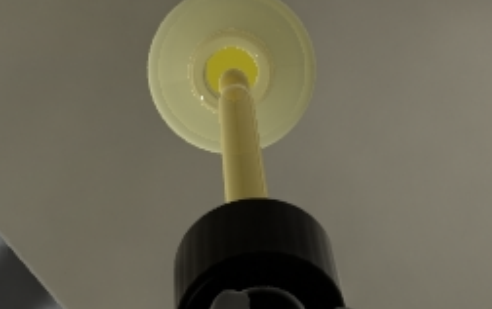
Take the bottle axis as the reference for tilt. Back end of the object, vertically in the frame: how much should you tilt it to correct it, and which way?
24°, up

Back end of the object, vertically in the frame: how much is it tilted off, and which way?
24°, down

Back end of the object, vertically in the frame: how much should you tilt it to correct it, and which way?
24°, up

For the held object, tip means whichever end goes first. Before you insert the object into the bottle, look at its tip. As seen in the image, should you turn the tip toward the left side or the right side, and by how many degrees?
The right side, 3 degrees

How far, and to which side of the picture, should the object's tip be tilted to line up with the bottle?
3° to the right

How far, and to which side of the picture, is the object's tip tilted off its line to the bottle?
3° to the left
